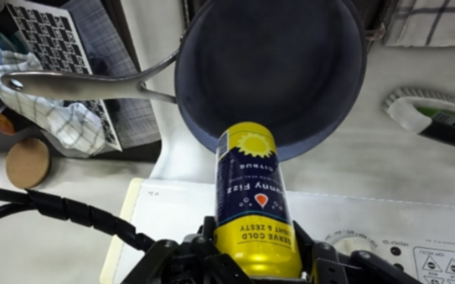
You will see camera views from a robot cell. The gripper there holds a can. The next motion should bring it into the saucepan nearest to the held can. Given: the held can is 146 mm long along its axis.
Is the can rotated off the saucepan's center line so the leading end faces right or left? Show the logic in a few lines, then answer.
Leading end at (244, 142)
50 mm back along its center line: (247, 178)
If it were straight, that would be at (239, 177)
The difference has a component of 7.7 px right
At about 1.14 px/mm, that's 7.7 / 1.14 = 6.8 mm
Its tail end leans asin(6.8 / 50) = 8° that way, so its leading end points left
Answer: Left
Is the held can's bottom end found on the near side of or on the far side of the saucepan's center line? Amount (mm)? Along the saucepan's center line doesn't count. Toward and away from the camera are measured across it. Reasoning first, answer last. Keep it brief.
Leading end at (244, 142), saucepan at (258, 99)
Gap along the axis ≈ 20.6 mm
Pushed straight in, it lands at (246, 131)
Its miss has a component of 32.2 px to the far side
Scale that way ≈ 0.92 px/mm
Offset = 32.2 / 0.92 = 35.0 mm
Answer: Far side, 35.0 mm
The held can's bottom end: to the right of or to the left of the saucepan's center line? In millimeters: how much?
Left, 8.5 mm
